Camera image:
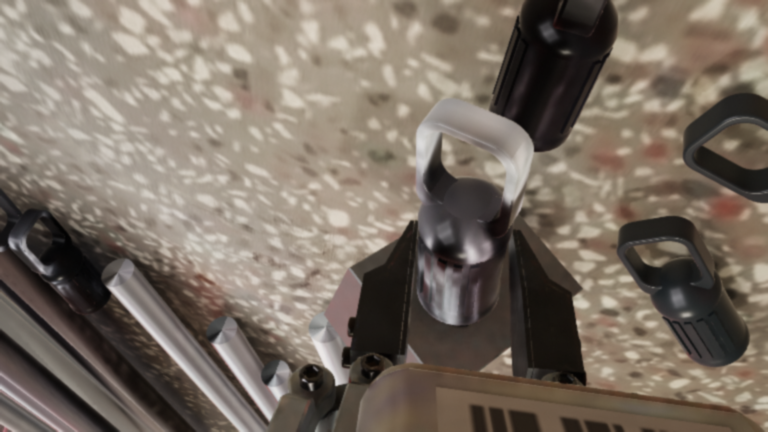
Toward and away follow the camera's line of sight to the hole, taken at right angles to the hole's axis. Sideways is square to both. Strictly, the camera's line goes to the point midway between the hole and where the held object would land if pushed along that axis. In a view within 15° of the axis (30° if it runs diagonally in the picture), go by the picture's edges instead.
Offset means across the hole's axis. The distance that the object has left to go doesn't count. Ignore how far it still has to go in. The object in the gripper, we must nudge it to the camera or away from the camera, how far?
Away from the camera, 8.3 mm.
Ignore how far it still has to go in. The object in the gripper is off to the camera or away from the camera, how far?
To the camera, 8.3 mm.
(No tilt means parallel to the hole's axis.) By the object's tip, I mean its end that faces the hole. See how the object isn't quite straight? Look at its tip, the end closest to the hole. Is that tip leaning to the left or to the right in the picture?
Right
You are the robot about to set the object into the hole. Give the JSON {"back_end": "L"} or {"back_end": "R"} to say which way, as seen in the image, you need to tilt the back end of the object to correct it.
{"back_end": "R"}
